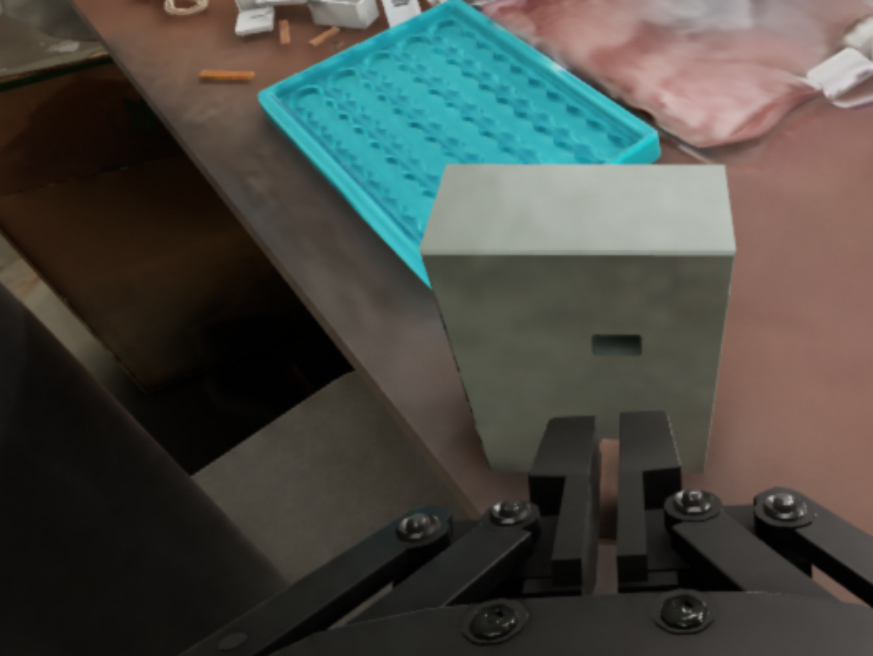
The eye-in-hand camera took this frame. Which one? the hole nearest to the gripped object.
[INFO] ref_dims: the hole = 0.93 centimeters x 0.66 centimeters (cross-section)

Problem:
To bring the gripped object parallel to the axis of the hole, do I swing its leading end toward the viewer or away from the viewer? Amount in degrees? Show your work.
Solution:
If it were straight, the gripped object would be seen about 62° from end-on
It's seen about 40° from end-on
Its tail end leans 62 - 40 = 22° toward the viewer, so its leading end points away from the viewer
Final answer: Toward, 22 deg

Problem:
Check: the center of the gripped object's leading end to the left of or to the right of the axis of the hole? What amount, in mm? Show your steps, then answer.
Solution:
Leading end at (612, 442), hole at (616, 345)
Gap along the axis ≈ 15.2 mm
Pushed straight in, it lands at (615, 367)
Its miss has a component of 1.1 px to the left
Scale that way ≈ 5.3 px/mm
Offset = 1.1 / 5.3 = 0.2 mm
Final answer: Left, 0.2 mm

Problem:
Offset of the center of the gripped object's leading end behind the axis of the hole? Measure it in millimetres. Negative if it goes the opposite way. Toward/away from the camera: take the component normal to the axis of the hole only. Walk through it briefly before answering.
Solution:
Leading end at (612, 442), hole at (616, 345)
Gap along the axis ≈ 15.2 mm
Pushed straight in, it lands at (615, 367)
Its miss has a component of 22.4 px away from the viewer
Scale that way ≈ 3.05 px/mm
Offset = 22.4 / 3.05 = 7.3 mm
Final answer: 7.3
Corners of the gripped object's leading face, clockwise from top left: (601, 437), (624, 439), (623, 446), (600, 444)
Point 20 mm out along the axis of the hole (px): (613, 447)
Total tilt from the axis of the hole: 22 deg
